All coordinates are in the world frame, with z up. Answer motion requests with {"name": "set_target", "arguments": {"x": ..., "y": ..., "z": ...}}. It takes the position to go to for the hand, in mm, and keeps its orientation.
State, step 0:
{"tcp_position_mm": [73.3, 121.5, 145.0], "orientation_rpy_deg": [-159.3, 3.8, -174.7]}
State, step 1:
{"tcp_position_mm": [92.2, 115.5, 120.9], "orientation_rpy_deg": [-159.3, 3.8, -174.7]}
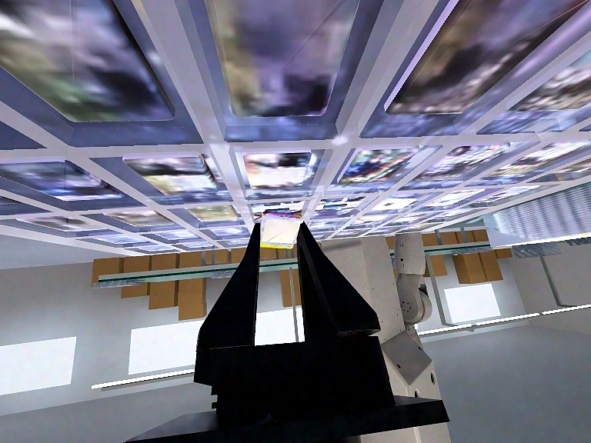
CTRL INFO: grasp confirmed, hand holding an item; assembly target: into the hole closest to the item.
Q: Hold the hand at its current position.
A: {"name": "set_target", "arguments": {"x": 92.2, "y": 115.5, "z": 120.9}}

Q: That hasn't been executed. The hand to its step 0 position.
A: {"name": "set_target", "arguments": {"x": 73.3, "y": 121.5, "z": 145.0}}
